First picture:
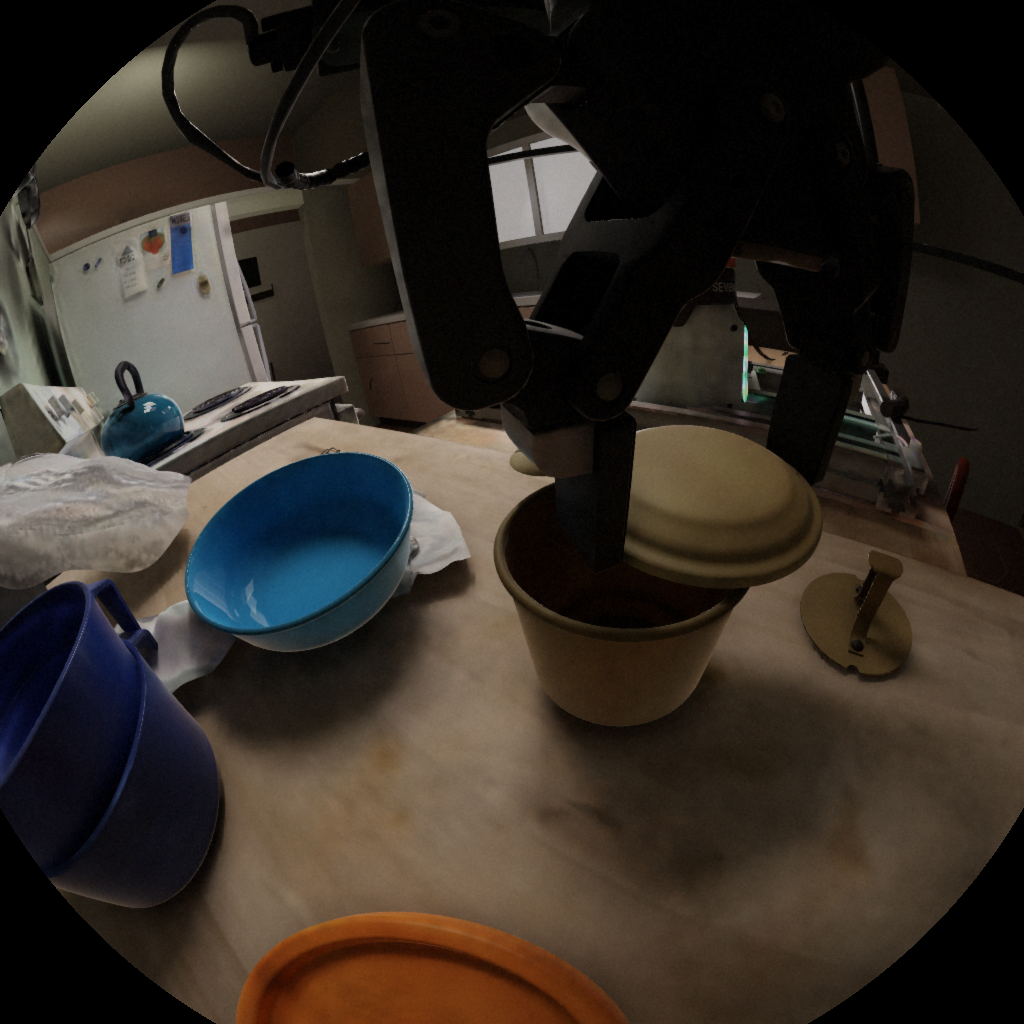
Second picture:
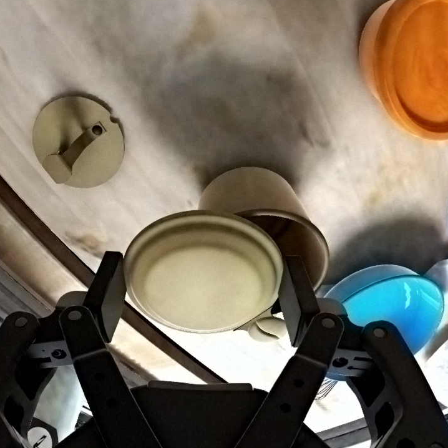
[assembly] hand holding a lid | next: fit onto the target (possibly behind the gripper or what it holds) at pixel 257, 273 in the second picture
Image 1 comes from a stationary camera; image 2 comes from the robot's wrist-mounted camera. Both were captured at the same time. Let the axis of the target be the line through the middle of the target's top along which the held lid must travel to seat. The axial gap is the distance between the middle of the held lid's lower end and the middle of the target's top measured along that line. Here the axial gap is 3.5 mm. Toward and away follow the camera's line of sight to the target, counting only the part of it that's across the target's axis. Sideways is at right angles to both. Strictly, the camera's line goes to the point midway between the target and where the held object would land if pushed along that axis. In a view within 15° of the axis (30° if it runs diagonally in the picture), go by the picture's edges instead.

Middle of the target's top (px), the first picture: (626, 530)
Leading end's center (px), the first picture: (699, 492)
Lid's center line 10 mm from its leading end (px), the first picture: (703, 461)
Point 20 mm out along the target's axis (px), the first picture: (627, 462)
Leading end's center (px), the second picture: (203, 279)
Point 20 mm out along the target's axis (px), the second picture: (263, 305)
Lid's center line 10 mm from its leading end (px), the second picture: (202, 295)
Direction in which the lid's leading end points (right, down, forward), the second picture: [0.00, -0.50, 0.87]
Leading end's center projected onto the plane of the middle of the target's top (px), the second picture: (203, 274)
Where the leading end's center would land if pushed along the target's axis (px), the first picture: (697, 502)

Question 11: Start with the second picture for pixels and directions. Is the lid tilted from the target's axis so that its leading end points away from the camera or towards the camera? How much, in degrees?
4° away
